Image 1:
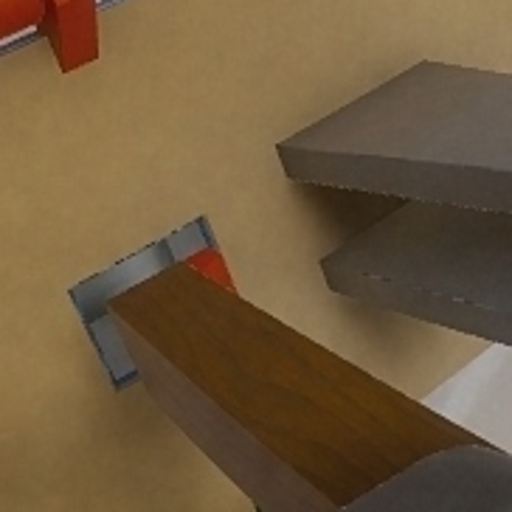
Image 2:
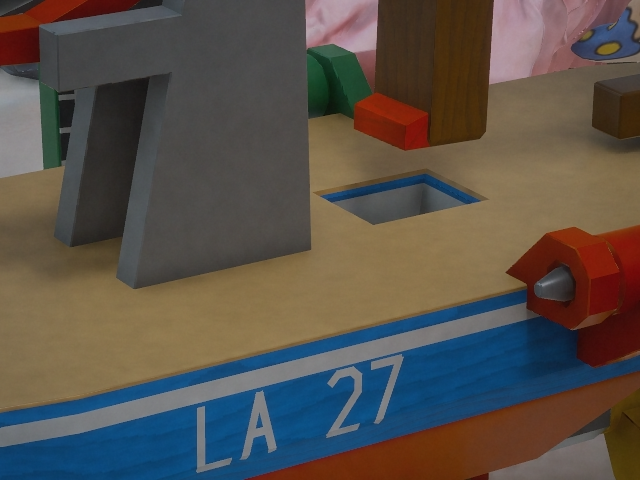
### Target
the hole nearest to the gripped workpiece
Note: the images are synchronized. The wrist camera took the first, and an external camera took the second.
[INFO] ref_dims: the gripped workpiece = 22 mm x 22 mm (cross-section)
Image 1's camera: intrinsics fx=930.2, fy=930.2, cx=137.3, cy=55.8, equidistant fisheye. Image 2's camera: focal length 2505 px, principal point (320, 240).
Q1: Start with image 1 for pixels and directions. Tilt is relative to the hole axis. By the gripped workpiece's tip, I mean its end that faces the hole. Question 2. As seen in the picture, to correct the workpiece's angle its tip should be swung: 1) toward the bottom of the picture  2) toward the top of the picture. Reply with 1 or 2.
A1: 1
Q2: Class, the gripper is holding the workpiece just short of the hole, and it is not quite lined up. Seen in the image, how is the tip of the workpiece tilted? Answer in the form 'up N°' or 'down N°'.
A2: up 3°
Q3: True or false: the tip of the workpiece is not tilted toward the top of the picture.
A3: False
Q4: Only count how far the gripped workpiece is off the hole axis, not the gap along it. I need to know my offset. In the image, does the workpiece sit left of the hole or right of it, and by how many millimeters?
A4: Left of it, 3.3 mm
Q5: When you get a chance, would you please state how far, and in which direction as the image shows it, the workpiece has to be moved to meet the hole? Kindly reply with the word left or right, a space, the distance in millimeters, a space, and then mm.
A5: right 3.3 mm
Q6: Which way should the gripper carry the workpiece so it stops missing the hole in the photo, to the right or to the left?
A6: It should carry it to the right.
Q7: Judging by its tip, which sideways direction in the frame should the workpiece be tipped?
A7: Left
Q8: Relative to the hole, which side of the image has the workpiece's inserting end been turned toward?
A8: Right
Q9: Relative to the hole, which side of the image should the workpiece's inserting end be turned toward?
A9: Left
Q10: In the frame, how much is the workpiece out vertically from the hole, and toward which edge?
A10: 1.1 mm, toward the top edge
